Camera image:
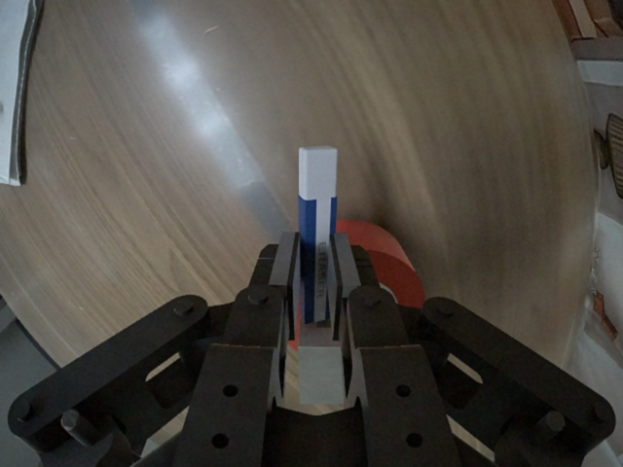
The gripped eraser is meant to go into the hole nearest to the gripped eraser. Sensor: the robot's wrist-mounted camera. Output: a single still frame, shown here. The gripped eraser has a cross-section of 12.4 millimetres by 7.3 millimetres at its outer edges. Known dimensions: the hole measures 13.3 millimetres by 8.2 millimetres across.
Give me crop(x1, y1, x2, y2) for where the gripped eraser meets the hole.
crop(240, 220, 360, 340)
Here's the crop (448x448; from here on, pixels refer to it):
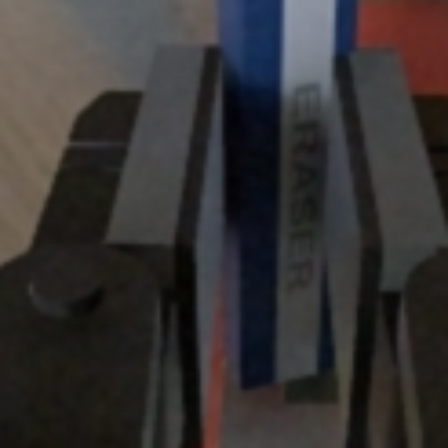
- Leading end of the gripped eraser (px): (278, 362)
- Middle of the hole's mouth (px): (335, 380)
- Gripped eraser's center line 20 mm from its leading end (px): (281, 234)
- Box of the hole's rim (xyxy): [282, 358, 391, 403]
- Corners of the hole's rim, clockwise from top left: (282, 358), (386, 358), (391, 403), (282, 403)
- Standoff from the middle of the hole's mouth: 2.6 mm
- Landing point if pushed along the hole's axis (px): (277, 378)
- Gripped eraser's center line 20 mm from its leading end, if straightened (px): (280, 230)

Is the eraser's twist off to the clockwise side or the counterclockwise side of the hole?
counterclockwise

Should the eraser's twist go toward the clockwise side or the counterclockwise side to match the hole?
clockwise

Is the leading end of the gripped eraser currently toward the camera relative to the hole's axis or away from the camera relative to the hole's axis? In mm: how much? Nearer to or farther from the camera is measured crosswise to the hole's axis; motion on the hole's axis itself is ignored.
0.1 mm away

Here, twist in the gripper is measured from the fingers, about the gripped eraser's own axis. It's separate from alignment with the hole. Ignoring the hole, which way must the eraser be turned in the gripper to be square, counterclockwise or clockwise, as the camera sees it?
It must be turned clockwise in the gripper.

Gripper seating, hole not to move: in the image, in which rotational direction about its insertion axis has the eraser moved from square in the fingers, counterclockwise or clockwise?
Counterclockwise

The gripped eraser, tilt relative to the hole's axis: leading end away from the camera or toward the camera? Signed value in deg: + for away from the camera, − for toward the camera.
2.1

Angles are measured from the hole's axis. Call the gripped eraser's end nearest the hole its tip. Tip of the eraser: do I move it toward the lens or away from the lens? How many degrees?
Toward the lens, 2.1°
